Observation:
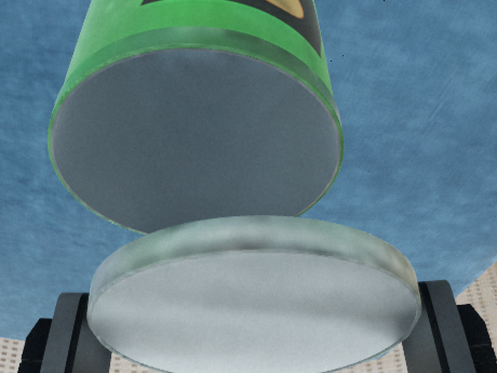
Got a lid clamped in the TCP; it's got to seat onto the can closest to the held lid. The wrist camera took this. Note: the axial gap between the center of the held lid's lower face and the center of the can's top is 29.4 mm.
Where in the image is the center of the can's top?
[194, 164]
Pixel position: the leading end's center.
[254, 306]
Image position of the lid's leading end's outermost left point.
[94, 303]
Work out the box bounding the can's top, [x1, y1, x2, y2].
[46, 44, 344, 242]
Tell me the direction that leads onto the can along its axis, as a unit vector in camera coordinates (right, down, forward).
[-0.05, -0.80, 0.60]
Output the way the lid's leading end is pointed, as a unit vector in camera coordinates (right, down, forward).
[-0.04, -0.80, 0.60]
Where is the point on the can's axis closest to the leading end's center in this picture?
[190, 280]
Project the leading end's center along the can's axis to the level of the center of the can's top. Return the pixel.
[249, 196]
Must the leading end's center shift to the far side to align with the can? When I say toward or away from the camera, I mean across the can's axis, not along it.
No
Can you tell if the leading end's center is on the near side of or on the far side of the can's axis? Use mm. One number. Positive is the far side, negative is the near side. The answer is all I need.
12.1
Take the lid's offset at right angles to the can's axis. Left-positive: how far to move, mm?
12.9 mm
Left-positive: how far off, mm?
-12.9 mm
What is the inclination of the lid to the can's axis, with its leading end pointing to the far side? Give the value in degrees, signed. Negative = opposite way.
0
